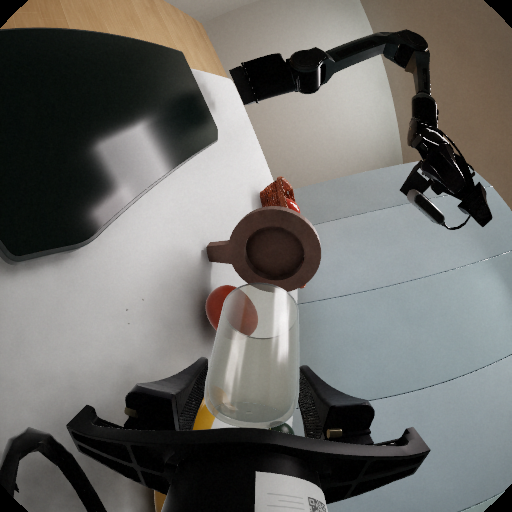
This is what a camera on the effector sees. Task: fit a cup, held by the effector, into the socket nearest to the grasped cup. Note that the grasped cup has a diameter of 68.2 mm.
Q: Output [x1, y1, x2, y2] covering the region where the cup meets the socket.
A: [140, 180, 440, 480]
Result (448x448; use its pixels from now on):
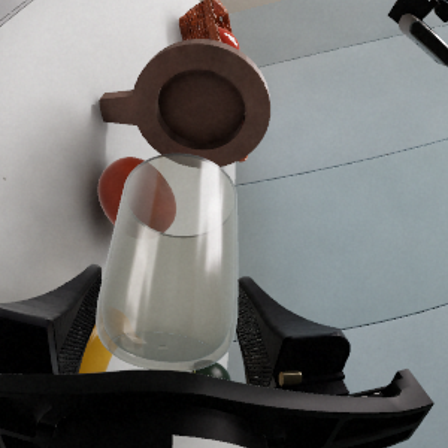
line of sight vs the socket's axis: 29 degrees
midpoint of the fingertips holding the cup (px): (168, 292)
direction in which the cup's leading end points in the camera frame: [0.08, -0.47, 0.88]
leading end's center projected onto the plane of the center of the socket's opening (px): (198, 129)
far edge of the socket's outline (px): (190, 148)
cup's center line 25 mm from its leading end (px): (176, 229)
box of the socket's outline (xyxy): [155, 69, 245, 150]
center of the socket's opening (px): (199, 112)
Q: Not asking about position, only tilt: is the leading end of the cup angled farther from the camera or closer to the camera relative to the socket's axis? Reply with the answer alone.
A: farther
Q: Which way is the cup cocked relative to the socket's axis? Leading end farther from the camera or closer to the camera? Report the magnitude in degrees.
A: 2 degrees farther
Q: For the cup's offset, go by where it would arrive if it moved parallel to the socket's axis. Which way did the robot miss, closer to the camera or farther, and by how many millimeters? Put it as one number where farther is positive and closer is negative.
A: +15 mm
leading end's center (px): (179, 199)
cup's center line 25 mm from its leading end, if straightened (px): (171, 229)
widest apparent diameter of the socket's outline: 90 px
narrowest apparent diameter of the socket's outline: 79 px
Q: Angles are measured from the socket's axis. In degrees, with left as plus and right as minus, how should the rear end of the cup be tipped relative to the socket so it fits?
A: +6°
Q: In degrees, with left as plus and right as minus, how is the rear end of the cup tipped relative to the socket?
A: -6°
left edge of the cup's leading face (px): (123, 187)
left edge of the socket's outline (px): (155, 100)
